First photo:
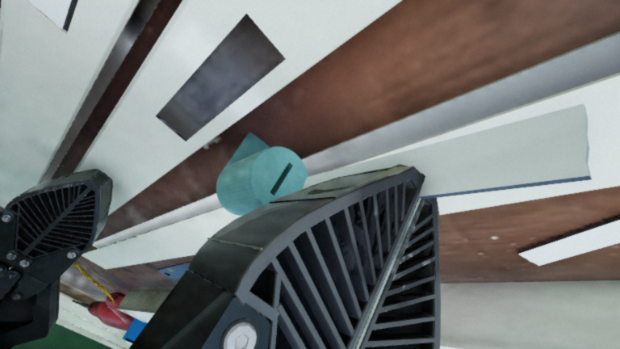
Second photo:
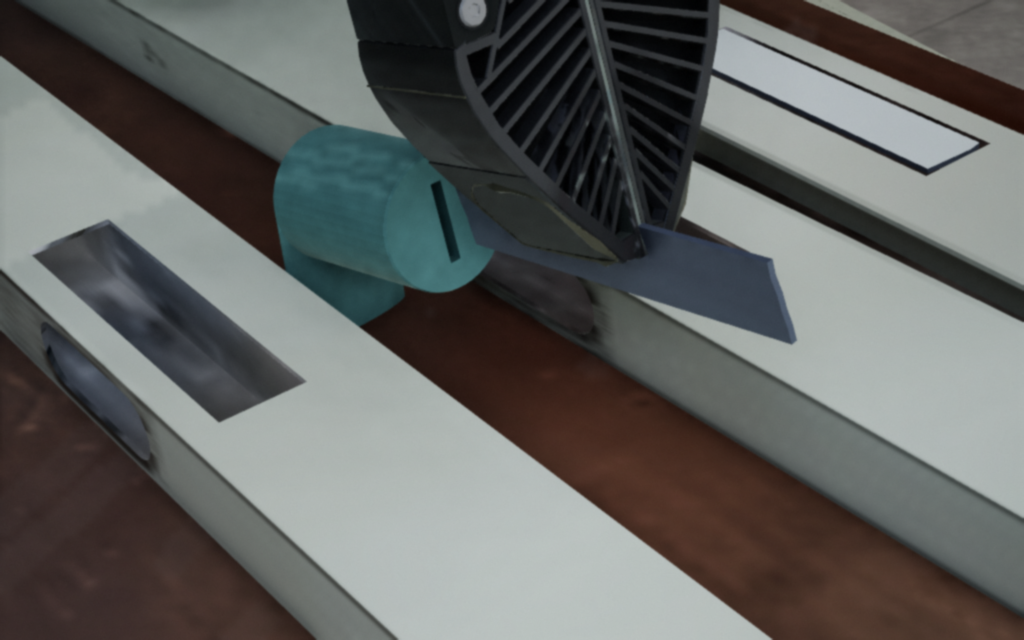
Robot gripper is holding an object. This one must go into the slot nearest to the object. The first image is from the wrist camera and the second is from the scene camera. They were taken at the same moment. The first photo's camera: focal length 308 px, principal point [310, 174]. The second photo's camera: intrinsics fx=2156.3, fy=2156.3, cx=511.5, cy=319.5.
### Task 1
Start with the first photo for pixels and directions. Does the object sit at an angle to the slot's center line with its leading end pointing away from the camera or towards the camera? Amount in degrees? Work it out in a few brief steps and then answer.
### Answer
Leading end at [301, 195]
50 mm back along its center line: [435, 169]
If it were straight, that would be at [432, 173]
The difference has a component of 3.5 px away from the camera
At about 2.57 px/mm, that's 3.5 / 2.57 = 1.4 mm
Its tail end leans asin(1.4 / 50) = 2° that way, so its leading end points towards the camera
Answer: 2° towards
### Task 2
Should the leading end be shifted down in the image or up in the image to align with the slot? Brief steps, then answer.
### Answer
Leading end at [301, 195], slot at [281, 178]
Gap along the axis ≈ 13.7 mm
Pushed straight in, it lands at [280, 198]
Its miss has a component of 19.3 px down in the image
Scale that way ≈ 2.62 px/mm
Offset = 19.3 / 2.62 = 7.4 mm
Answer: up
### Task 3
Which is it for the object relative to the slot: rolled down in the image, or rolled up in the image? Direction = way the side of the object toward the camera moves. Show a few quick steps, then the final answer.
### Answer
Across its leading end, its midline runs from [294, 213] to [307, 177]
Matched to the slot, that would run from [291, 211] to [309, 179]
So it's rolled about 8° down in the image
Answer: down
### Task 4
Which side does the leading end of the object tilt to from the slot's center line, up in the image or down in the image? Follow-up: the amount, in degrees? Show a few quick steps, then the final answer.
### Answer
Leading end at [301, 195]
50 mm back along its center line: [435, 169]
If it were straight, that would be at [432, 173]
The difference has a component of 4.0 px up in the image
At about 4.62 px/mm, that's 4.0 / 4.62 = 0.9 mm
Its tail end leans asin(0.9 / 50) = 1° that way, so its leading end points down in the image
Answer: 1° down
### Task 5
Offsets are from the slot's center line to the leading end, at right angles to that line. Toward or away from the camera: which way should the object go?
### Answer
Away from the camera
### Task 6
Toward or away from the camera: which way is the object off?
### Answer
Toward the camera
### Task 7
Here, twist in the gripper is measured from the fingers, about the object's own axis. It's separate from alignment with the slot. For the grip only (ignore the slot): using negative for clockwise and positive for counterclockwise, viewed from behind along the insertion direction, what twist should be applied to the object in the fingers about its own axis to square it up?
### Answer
-9°
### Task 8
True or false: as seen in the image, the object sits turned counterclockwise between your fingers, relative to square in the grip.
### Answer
True
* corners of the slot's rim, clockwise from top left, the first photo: [289, 162], [293, 165], [274, 195], [269, 192]
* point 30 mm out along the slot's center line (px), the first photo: [332, 165]
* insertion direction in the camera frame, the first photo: [-0.59, 0.14, 0.79]
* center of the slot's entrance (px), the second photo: [445, 221]
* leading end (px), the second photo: [465, 207]
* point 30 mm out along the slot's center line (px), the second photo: [552, 249]
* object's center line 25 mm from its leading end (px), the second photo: [558, 235]
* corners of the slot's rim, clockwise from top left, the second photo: [430, 184], [440, 179], [460, 258], [451, 263]
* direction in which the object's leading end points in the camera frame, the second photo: [-0.61, -0.22, 0.76]
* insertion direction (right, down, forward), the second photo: [-0.61, -0.19, 0.77]
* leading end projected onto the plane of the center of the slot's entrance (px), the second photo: [418, 196]
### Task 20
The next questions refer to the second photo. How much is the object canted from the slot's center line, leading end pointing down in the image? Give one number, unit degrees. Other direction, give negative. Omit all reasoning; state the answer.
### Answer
-2
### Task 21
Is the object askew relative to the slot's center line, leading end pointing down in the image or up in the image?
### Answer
up
